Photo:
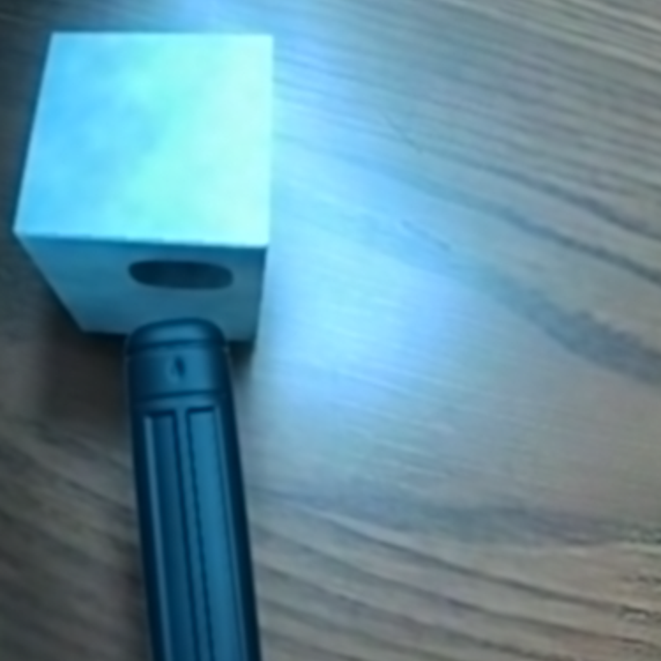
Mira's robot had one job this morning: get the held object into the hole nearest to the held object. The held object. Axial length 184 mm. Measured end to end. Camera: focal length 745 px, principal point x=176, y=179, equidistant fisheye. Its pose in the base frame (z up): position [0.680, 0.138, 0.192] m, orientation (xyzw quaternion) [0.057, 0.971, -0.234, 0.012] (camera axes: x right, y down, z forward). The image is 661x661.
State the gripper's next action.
Swing the held object's back end 9° left and 7° away from the camera, pivoting on its leading end. Shift the held object 11 mm away from the camera. Then push it straight in.
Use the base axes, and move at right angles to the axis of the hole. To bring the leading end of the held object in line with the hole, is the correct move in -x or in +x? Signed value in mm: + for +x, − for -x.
0
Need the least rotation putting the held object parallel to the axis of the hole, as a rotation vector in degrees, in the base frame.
[-6, 1, -10]
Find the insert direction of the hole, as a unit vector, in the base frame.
[-0.18, -0.98, 0.00]
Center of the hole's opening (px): x=180, y=275
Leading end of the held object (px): x=173, y=324
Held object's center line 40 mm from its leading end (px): x=199, y=582
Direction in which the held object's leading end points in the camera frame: [-0.09, -0.83, 0.55]
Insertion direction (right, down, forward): [0.08, -0.89, 0.45]
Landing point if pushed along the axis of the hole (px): x=179, y=252
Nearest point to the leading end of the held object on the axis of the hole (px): x=175, y=342
